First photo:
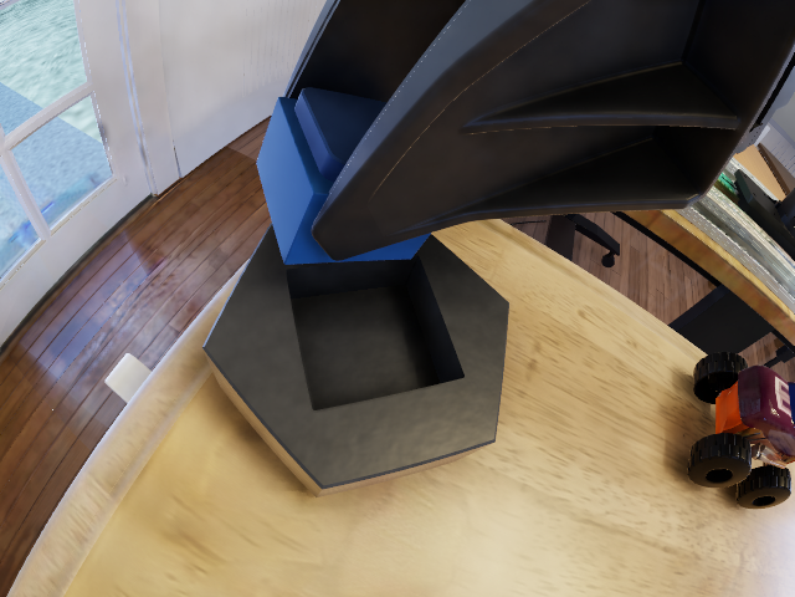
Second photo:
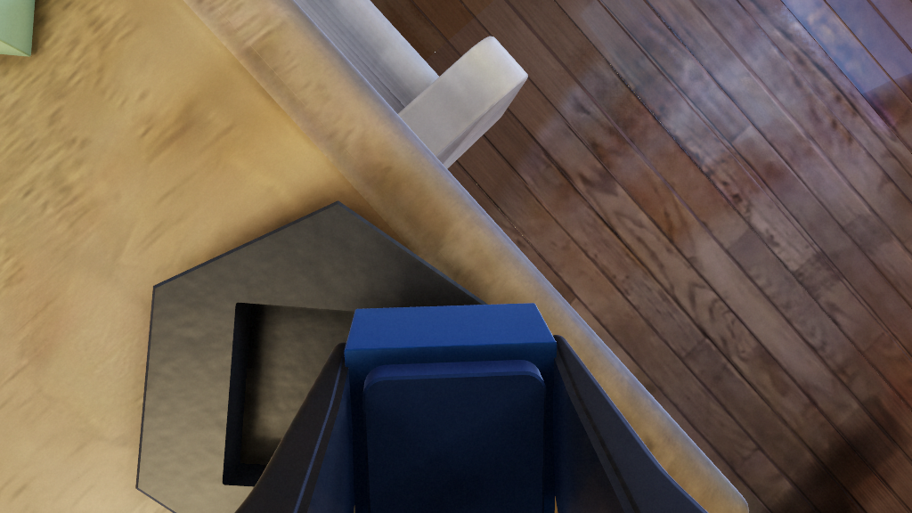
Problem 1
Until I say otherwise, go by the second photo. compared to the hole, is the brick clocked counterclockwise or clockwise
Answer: counterclockwise

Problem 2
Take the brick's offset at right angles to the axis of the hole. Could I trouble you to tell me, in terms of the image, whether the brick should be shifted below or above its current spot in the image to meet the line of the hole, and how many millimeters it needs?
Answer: Below, 4 mm

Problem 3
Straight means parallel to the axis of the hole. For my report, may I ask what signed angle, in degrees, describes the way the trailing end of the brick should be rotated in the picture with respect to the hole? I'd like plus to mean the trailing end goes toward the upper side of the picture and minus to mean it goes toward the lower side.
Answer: +14.4°

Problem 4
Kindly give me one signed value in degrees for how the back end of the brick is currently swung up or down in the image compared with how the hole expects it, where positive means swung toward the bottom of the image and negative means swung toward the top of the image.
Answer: +14.4°

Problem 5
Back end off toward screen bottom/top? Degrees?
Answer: Toward screen bottom, 14.4°

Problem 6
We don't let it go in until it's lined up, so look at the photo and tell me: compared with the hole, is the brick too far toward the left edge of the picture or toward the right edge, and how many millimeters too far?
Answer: Toward the right edge, 25 mm

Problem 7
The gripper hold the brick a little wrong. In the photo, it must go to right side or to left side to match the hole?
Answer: Left side
